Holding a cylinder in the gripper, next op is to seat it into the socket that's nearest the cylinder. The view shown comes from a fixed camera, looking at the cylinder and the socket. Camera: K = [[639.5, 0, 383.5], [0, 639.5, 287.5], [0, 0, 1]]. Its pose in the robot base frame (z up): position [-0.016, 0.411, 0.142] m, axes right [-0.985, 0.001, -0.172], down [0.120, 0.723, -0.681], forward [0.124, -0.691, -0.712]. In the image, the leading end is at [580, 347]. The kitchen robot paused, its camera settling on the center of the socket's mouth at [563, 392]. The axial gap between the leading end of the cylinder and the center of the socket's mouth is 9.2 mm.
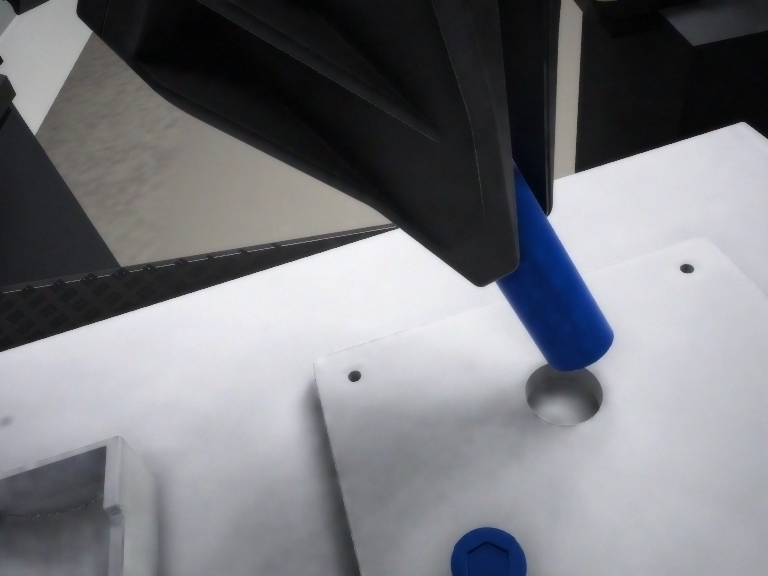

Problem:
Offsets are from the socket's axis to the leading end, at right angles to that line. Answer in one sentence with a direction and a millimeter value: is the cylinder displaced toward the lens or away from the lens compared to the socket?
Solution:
It is displaced 6.1 mm away from the lens.
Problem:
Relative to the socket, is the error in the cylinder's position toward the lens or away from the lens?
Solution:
Away from the lens
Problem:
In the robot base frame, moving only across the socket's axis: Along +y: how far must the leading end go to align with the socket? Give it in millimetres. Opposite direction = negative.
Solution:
5.2
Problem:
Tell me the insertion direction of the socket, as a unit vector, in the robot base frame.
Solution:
[0.00, 0.00, -1.00]
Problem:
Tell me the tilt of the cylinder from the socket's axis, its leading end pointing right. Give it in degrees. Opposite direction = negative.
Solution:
28
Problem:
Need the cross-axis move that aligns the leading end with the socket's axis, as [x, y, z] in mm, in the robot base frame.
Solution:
[4.5, 5.2, 0.0]
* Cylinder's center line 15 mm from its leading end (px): [549, 297]
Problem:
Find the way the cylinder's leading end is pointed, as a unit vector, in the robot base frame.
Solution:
[-0.41, 0.29, -0.86]
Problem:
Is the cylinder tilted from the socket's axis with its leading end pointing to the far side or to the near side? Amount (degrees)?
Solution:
12° to the near side
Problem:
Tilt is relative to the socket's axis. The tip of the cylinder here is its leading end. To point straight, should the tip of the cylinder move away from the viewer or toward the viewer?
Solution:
away
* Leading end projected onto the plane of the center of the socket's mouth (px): [578, 371]
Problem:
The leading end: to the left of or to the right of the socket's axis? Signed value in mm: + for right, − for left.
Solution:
3.1
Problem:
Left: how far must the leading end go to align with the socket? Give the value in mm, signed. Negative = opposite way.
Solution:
3.1
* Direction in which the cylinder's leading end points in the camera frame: [0.55, 0.75, 0.36]
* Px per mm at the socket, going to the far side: 3.7
